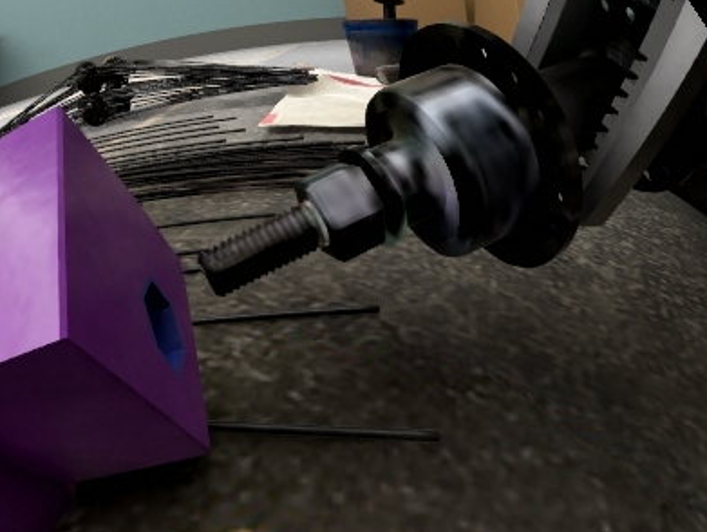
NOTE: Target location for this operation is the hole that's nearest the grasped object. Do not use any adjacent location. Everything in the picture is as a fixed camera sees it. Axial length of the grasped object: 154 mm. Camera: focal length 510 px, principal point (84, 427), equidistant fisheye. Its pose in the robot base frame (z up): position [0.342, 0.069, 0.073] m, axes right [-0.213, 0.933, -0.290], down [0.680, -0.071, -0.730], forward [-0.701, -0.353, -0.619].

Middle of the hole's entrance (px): (165, 325)
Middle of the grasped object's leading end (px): (206, 277)
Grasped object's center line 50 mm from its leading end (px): (466, 153)
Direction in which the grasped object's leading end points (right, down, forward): [-0.85, 0.43, 0.30]
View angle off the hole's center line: 73 deg
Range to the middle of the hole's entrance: 8.1 cm
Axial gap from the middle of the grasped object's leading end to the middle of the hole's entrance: 9.2 mm
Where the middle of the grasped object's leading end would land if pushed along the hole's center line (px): (151, 297)
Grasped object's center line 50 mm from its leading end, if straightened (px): (516, 188)
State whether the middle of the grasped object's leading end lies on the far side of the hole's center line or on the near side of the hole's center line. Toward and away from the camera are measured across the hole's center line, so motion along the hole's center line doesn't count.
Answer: Near side
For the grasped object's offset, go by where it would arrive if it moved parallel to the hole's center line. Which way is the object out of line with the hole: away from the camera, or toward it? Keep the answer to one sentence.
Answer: It is out of line toward the camera.
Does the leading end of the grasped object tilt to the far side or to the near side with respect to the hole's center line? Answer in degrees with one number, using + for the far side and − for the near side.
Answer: -13
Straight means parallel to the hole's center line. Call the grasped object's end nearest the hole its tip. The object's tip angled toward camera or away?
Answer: toward
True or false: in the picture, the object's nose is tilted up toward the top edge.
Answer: False
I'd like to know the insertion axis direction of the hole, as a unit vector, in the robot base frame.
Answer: [0.00, -0.98, -0.22]
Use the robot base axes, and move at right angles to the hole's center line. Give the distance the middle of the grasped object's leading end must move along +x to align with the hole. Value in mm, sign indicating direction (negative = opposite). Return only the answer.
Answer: 0.4
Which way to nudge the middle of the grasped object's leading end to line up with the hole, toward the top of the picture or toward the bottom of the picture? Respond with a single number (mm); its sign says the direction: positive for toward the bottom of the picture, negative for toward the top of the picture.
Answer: 4.9
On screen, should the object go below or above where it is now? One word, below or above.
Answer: below
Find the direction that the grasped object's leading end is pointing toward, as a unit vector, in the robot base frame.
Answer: [0.27, -0.93, -0.25]
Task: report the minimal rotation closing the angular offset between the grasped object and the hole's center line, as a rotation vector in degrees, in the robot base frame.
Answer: [-2, 3, -15]
